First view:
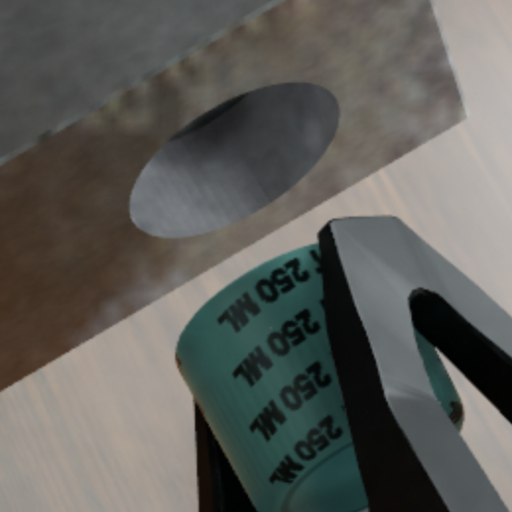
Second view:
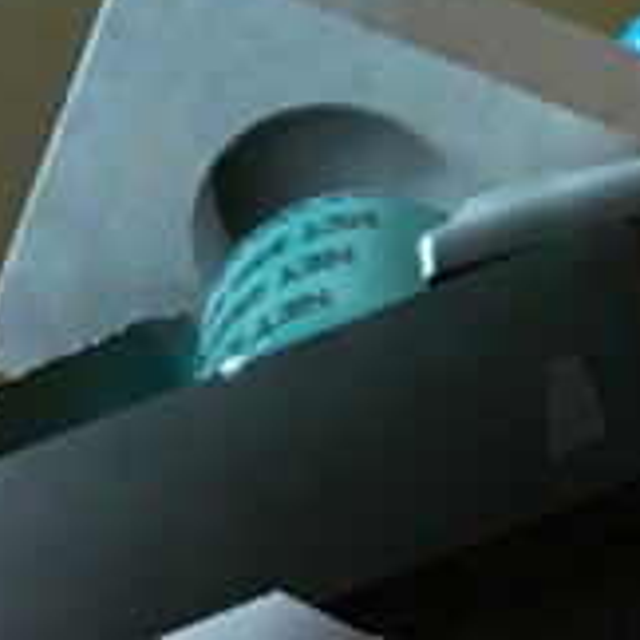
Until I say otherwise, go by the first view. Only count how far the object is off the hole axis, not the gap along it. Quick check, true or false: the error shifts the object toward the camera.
False

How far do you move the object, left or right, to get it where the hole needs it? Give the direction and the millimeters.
5.2 mm right

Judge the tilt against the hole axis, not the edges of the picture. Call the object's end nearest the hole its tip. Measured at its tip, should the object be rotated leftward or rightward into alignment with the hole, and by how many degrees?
Leftward, 3°
